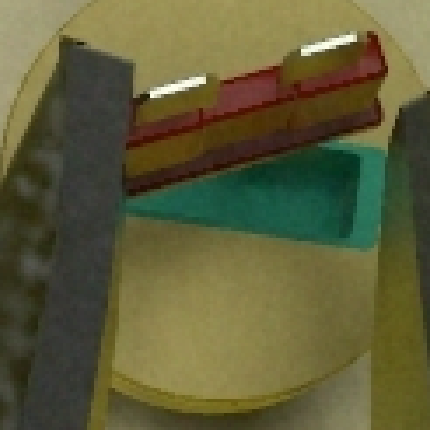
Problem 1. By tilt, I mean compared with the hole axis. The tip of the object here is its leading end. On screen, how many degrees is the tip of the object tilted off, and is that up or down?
2°, down

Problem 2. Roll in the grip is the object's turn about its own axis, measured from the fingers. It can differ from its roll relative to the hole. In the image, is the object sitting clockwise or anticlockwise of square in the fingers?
anticlockwise

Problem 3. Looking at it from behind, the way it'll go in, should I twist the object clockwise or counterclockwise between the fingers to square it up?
clockwise

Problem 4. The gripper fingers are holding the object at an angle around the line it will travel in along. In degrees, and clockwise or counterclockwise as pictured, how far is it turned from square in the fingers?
21 degrees, counterclockwise

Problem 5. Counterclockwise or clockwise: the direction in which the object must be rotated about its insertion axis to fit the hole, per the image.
clockwise

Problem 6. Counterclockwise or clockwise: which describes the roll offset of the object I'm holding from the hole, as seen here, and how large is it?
Counterclockwise, 25°.

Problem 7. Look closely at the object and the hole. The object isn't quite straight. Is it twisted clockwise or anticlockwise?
anticlockwise
